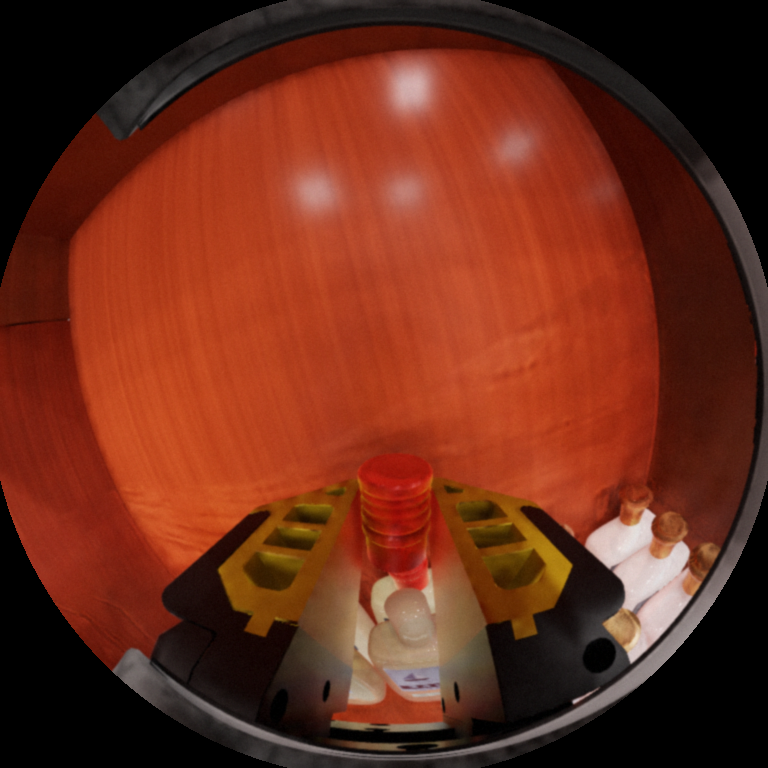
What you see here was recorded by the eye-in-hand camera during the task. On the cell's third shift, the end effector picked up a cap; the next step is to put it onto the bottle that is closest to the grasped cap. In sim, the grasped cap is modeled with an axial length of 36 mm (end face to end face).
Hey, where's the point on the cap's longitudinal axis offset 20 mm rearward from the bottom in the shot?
[396, 511]

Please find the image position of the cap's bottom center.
[396, 553]

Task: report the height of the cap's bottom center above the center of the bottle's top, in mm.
32

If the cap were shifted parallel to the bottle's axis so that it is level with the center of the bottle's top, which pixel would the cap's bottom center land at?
[412, 598]

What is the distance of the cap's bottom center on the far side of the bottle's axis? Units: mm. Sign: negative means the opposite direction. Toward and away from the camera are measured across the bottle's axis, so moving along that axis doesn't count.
2

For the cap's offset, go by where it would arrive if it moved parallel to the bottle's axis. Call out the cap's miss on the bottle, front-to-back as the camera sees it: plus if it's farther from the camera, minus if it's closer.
+2 mm

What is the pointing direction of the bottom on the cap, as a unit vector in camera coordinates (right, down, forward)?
[0.04, 0.98, 0.18]

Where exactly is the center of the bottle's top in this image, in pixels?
[405, 603]

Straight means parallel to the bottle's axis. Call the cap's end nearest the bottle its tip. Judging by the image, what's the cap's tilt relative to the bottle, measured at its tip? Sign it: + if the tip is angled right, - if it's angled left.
-12°
